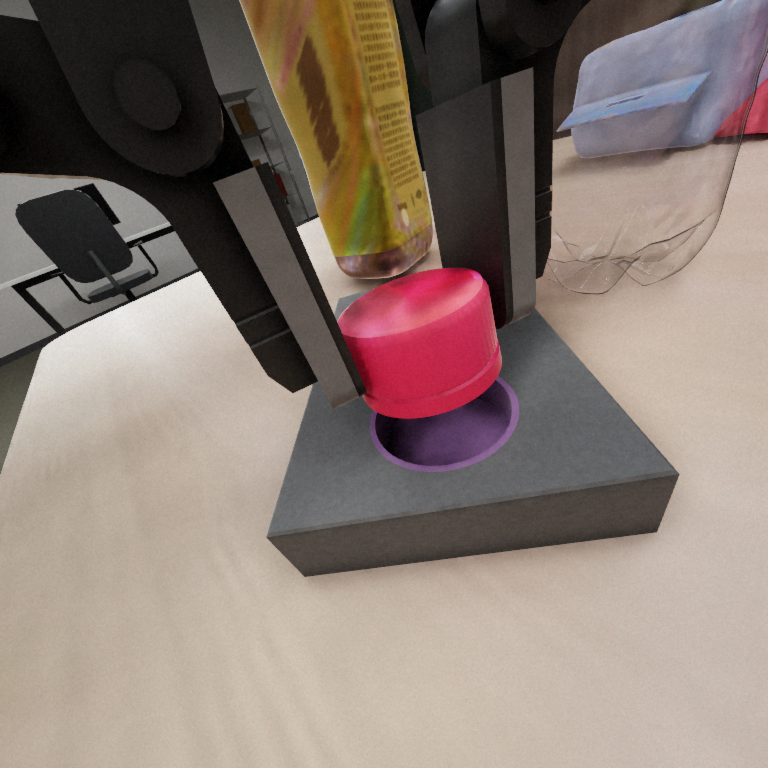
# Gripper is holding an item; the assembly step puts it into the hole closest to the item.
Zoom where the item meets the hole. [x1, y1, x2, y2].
[320, 280, 630, 590]
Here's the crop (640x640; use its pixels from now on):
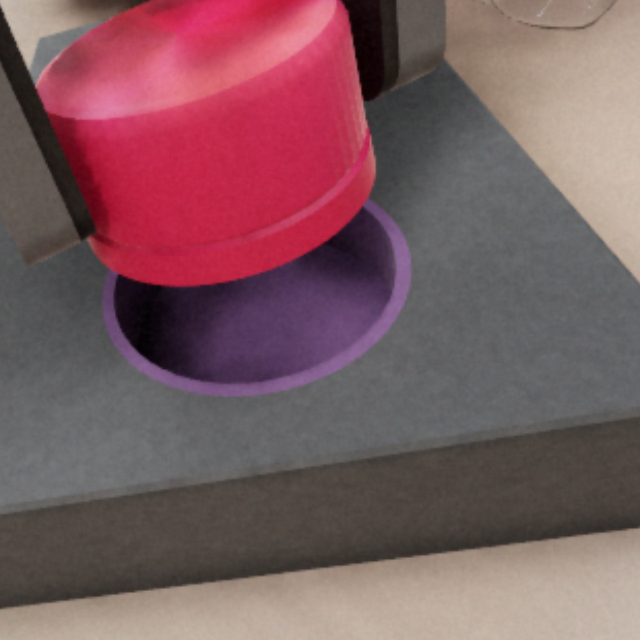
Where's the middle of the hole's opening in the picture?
[246, 267]
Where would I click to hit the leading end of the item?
[223, 186]
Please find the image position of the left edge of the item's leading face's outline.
[85, 225]
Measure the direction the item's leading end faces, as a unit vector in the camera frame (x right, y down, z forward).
[0.31, 0.79, 0.53]
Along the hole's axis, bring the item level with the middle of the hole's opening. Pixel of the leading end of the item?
[247, 280]
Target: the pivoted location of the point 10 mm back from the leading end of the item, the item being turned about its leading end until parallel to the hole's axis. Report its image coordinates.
[202, 102]
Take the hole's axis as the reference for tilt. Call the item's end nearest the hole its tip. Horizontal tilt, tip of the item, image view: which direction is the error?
Right
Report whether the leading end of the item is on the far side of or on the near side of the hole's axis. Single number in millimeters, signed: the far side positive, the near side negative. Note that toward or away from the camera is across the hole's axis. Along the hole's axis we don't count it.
-2.2
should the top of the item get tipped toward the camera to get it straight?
yes
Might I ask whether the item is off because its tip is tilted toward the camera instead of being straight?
Yes
